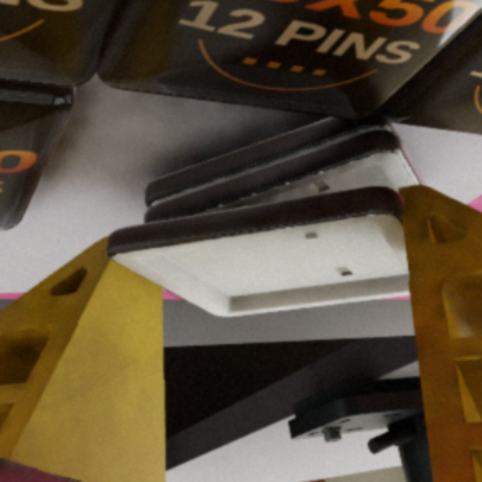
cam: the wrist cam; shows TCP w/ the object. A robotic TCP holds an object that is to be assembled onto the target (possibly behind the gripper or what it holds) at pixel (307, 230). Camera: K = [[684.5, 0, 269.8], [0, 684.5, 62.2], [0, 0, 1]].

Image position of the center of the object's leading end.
[287, 242]
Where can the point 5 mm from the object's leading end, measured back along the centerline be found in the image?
[288, 268]
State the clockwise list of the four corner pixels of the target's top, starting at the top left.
[134, 231], [400, 143], [447, 230], [243, 291]
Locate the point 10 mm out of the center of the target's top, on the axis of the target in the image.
[317, 278]
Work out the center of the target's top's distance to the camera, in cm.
14.5 cm
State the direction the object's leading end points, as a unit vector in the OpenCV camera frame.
[-0.03, -0.84, 0.55]
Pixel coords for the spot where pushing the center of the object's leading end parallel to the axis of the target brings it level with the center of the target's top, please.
[282, 217]
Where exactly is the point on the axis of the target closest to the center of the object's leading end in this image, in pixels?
[312, 254]
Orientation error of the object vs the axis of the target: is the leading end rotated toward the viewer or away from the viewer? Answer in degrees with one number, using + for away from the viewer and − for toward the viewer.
-1
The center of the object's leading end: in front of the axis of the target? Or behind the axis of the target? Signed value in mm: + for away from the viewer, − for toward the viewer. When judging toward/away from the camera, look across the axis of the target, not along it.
-9.8
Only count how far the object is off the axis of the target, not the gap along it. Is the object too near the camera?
Yes
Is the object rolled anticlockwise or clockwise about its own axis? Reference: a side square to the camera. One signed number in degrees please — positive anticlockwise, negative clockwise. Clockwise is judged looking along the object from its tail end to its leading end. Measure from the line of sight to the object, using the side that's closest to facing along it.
17
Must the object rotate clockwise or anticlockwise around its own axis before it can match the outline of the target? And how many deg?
anticlockwise, 2°
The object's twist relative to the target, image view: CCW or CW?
CW
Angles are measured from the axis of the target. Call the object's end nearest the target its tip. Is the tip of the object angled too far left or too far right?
Too far right
